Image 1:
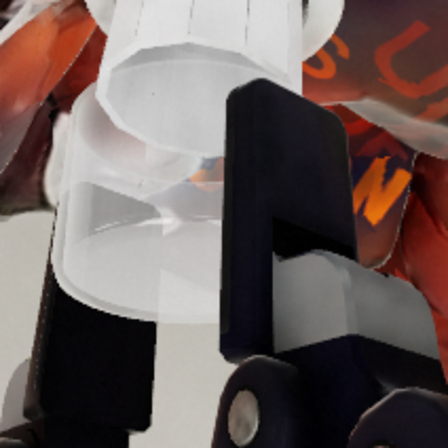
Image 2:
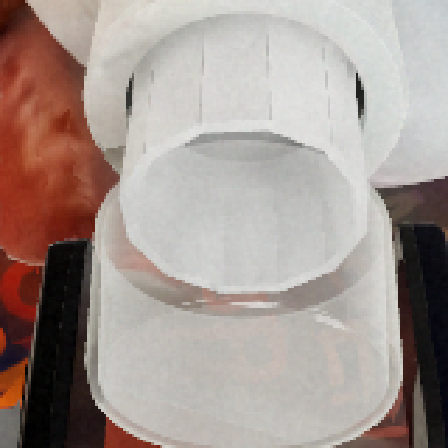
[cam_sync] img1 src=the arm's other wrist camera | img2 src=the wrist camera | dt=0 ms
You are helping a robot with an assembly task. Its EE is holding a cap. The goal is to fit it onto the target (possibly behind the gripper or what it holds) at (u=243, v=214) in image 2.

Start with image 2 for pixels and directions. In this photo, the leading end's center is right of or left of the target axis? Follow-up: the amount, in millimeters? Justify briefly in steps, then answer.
Leading end at (241, 239), target at (243, 214)
Gap along the axis ≈ 5.2 mm
Pushed straight on, it lands at (241, 215)
Its miss has a component of 2.7 px left
Scale that way ≈ 6.28 px/mm
Offset = 2.7 / 6.28 = 0.4 mm
Final answer: left, 0.4 mm
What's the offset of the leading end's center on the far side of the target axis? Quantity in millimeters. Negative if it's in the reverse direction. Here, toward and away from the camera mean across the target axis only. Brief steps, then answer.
Image 2: leading end at (241, 239), target at (243, 214)
Image 1: leading end at (193, 127), target at (197, 102)
Let g be the gap along the axis, d the offset away from image 2's camera, and s the offset to the right in image 2
s ≈ -0.4 mm
In image 2 it looks 3.9 mm out along the axis: 0.72 g + 0.7 d = 3.9
In image 1 it looks 0.0 mm across the axis (right is positive): 0.76 d + 0.65 s = 0.0
Solving: g = 5.1 mm, d = 0.3 mm
Final answer: 0.3
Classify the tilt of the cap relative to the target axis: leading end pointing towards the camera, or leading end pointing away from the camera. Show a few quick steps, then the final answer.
If it were straight, the cap would be seen about 47° from end-on
It's seen about 53° from end-on
Its tail end leans 53 - 47 = 6° away from the camera, so its leading end points towards the camera
Final answer: towards
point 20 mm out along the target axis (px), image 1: (183, 204)
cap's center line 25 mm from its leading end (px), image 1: (188, 273)
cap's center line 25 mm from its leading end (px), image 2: (243, 384)
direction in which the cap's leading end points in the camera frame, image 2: [0.06, -0.72, 0.69]
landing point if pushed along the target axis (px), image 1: (196, 103)
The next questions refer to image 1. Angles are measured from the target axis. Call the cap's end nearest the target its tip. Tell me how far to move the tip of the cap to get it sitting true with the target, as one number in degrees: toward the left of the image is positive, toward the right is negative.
-5°
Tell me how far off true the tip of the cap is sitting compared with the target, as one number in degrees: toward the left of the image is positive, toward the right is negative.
5°
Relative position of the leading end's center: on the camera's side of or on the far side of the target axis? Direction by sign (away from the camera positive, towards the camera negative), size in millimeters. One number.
0.5
